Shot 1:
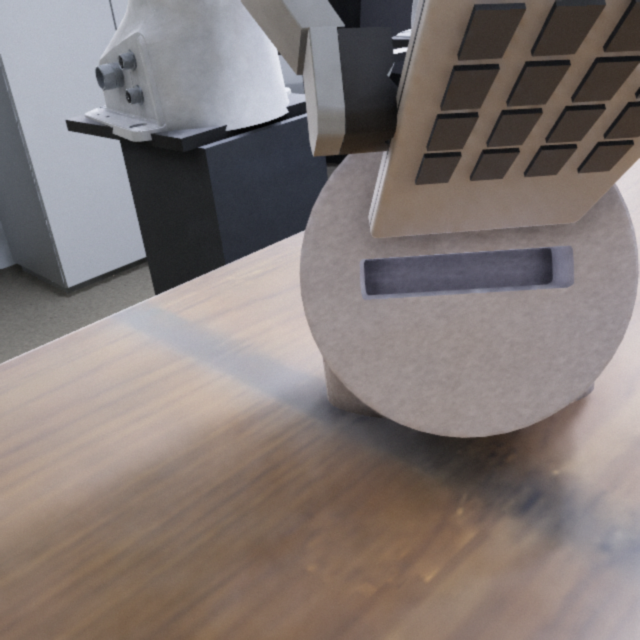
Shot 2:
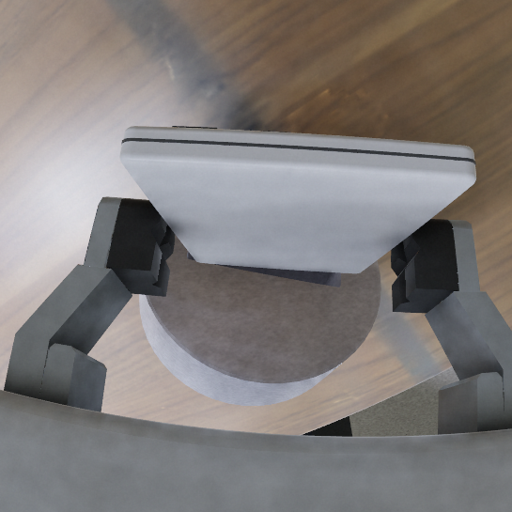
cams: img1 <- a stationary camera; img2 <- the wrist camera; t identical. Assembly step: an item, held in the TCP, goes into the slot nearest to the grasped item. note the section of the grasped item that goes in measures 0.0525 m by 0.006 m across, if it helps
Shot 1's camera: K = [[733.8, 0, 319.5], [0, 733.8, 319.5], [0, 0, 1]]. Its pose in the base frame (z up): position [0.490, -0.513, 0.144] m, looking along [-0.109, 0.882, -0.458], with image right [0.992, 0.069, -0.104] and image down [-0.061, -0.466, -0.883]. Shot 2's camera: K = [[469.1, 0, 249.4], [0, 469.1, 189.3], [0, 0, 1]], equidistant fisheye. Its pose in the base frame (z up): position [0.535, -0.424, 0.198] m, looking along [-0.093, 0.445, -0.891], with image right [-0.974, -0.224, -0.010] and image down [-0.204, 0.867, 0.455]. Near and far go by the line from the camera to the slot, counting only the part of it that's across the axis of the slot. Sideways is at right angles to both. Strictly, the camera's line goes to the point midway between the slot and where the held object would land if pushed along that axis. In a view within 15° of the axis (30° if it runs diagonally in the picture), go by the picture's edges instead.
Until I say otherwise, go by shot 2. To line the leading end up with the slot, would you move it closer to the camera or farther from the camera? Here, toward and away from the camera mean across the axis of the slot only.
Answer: Farther
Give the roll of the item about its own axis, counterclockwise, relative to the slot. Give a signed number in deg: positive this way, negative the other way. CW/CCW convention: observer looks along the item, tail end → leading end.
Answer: 3
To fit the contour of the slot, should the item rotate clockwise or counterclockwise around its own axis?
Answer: Clockwise
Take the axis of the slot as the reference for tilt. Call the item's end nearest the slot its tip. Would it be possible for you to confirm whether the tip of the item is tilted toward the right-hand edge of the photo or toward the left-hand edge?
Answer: It is tilted toward the right-hand edge.
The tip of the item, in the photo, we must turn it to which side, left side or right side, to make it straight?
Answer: left
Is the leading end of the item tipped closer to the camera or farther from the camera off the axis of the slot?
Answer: Farther
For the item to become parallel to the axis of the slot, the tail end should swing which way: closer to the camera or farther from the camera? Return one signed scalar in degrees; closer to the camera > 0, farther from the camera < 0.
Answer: -22
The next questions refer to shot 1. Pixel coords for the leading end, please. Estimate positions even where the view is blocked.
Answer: [474, 221]
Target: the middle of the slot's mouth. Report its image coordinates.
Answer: [465, 273]
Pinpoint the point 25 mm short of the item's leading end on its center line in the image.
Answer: [502, 173]
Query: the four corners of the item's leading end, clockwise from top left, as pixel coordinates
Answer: [370, 219], [572, 202], [577, 223], [373, 241]
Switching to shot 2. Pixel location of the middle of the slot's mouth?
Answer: [266, 260]
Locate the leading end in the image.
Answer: [277, 260]
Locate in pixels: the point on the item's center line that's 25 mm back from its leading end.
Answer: [282, 241]
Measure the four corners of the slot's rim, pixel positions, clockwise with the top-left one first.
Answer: [191, 232], [340, 261], [341, 287], [186, 258]
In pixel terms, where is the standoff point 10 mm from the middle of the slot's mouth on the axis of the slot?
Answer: [273, 246]
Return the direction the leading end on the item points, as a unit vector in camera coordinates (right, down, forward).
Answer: [0.00, 0.34, 0.94]
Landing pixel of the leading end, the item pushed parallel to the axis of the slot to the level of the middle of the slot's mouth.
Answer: [261, 291]
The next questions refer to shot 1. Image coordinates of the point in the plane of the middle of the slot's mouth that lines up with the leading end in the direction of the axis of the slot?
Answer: [465, 225]
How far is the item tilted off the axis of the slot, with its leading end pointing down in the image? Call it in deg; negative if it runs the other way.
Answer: 21
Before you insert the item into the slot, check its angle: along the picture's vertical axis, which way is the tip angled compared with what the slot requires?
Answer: Down
